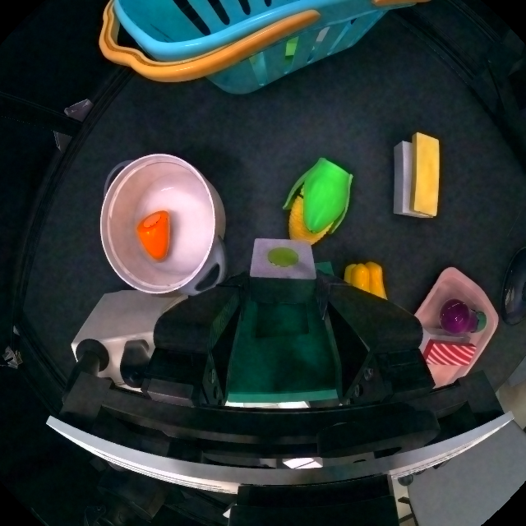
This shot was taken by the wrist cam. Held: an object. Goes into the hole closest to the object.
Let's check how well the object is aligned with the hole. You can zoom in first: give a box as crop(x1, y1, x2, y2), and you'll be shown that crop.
crop(220, 250, 340, 370)
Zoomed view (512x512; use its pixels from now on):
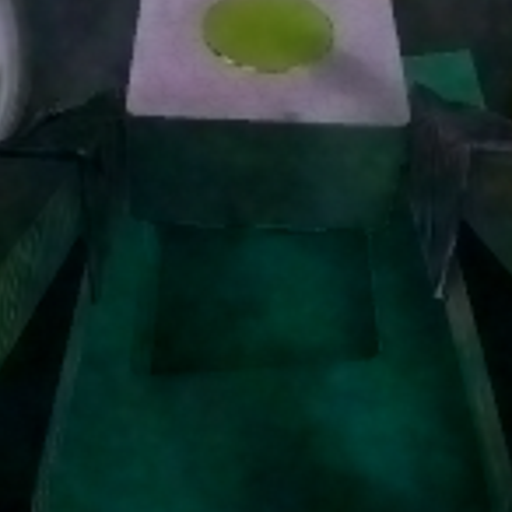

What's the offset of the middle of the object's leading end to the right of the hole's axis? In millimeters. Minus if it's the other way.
4.6

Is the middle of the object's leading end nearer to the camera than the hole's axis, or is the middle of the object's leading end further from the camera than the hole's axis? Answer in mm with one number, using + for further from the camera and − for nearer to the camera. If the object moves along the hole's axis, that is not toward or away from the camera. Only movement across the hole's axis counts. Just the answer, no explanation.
10.2

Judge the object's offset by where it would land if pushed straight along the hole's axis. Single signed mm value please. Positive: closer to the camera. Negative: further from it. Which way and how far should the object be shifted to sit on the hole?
10.2

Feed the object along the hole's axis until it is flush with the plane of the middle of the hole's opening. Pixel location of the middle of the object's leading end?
(273,220)

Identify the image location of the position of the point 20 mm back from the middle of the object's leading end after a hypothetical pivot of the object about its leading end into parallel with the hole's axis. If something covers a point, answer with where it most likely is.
(240,32)

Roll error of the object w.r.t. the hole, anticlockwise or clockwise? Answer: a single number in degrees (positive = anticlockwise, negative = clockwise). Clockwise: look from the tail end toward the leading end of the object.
0

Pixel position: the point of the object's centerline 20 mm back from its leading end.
(267,35)

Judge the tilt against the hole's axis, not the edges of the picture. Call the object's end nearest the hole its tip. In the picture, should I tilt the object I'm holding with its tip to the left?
No

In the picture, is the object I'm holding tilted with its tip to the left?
Yes

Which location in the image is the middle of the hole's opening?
(253,271)

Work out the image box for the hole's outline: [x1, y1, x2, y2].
[128, 176, 381, 376]

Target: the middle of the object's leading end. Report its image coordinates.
(259,137)

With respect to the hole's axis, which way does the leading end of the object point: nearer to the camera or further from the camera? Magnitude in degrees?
Further, 4 degrees

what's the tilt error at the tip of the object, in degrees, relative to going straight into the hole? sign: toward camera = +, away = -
-4°

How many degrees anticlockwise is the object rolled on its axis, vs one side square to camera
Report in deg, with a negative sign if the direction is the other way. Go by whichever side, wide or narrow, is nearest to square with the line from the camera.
3

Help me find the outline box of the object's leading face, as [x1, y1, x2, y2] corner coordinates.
[128, 54, 388, 233]

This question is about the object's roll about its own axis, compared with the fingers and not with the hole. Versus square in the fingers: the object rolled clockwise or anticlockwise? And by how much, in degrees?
Clockwise, 1 degree
